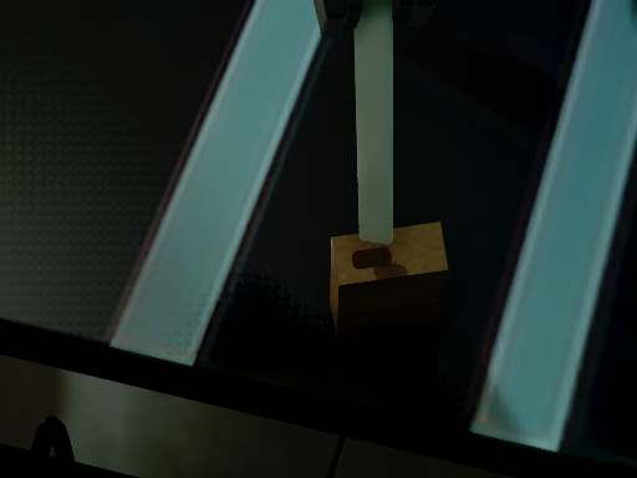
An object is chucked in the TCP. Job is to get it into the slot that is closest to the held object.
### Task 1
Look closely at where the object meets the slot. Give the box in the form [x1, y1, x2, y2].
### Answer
[330, 170, 460, 300]
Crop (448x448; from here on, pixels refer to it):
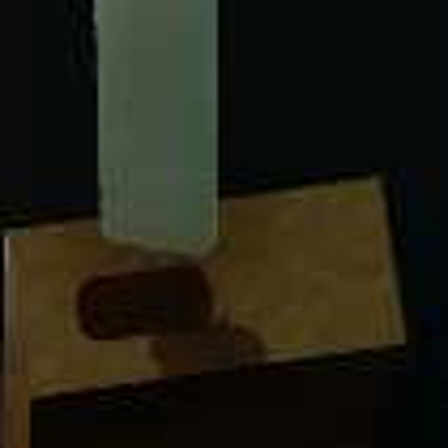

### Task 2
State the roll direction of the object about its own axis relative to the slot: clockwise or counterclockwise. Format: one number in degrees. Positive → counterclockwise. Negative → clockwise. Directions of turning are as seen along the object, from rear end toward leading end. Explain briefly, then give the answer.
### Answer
Across its leading end, its midline runs from (102, 221) to (215, 240)
Matched to the slot, that would run from (101, 238) to (216, 222)
So it's rolled about 20° clockwise
=> -20

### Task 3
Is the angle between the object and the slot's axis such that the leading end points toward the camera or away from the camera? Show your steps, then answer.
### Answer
Leading end at (158, 230)
20 mm back along its center line: (157, 76)
If it were straight, that would be at (166, 149)
The difference has a component of 75.6 px away from the camera
At about 14.57 px/mm, that's 75.6 / 14.57 = 5.2 mm
Its rear end leans asin(5.2 / 20) = 15° that way, so its leading end points toward the camera
=> toward

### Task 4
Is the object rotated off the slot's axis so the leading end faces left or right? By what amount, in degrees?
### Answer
right, 3 deg

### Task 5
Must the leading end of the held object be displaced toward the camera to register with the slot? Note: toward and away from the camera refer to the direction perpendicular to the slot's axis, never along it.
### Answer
yes

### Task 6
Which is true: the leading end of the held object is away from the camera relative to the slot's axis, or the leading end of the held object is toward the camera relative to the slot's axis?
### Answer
away

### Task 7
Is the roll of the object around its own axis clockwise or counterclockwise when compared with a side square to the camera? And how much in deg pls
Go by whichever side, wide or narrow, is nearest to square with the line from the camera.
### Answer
clockwise, 12 deg
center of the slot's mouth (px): (144, 302)
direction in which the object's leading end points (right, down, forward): [0.03, 0.51, 0.86]
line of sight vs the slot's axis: 15 deg
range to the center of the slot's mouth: 49.5 cm
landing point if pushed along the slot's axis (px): (157, 243)
